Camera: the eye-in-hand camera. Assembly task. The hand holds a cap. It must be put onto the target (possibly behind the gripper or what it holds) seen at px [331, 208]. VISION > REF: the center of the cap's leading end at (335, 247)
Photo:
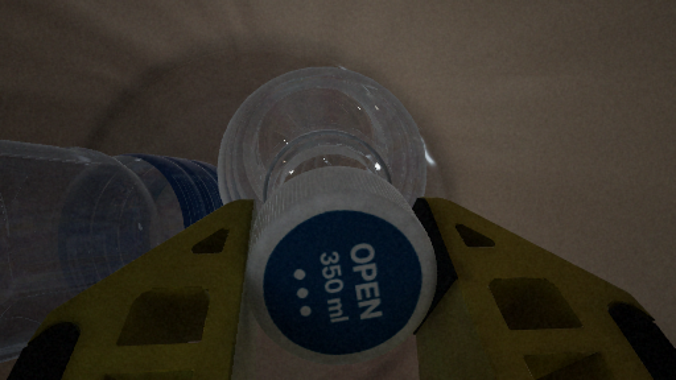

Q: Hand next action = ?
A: Swing the cap's rear end 7° toward the top of the picture, pivoting on its leading end. Move the cap 4 mm toward the top of the picture. Then guide it straight on.
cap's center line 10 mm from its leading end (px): (340, 271)
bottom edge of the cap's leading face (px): (334, 320)
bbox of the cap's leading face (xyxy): [250, 166, 417, 320]
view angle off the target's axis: 13°
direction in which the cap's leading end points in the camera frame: [-0.09, -0.29, 0.95]
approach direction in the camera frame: [-0.06, -0.18, 0.98]
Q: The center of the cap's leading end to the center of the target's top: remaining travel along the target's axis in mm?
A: Unclear from nearly end-on: probably 7 to 18 mm. A look from the side would settle it.
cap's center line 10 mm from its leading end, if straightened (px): (339, 265)
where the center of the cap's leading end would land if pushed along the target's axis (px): (331, 228)
